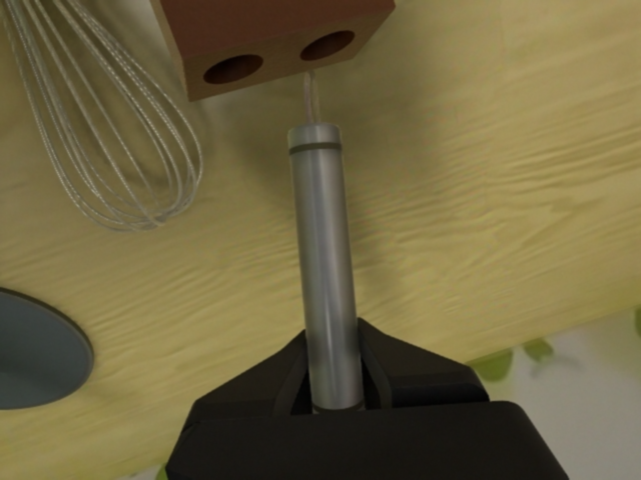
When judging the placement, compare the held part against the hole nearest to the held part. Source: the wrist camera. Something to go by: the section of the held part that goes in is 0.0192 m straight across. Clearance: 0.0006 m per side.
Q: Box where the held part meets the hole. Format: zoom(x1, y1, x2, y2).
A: zoom(190, 0, 470, 280)
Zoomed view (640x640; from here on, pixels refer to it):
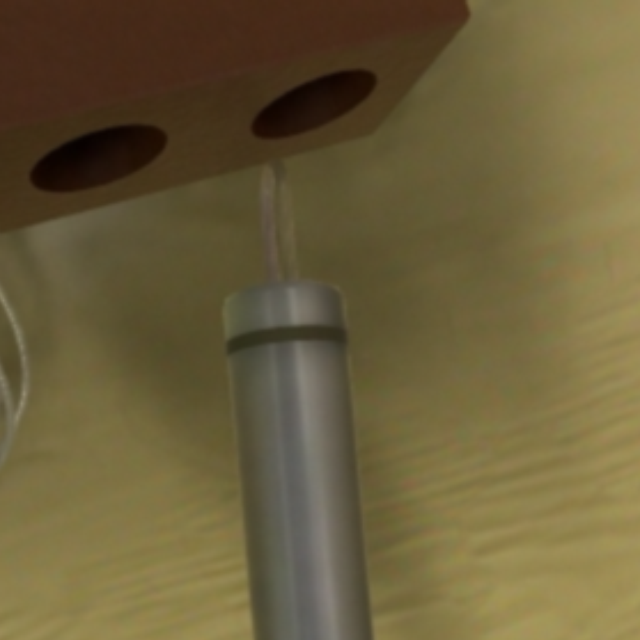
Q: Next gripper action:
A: Tilt the held part's back end 14° to the right and 7° away from the viewer, pivoting on its leading end. Move the held part 9 mm to the right and 1 mm toward the viewer. Then slide it straight in.
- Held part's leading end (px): (271, 161)
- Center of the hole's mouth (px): (313, 106)
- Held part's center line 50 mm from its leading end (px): (299, 482)
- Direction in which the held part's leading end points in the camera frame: [-0.09, -1.00, -0.04]
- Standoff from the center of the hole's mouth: 5 mm
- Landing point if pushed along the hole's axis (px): (260, 130)
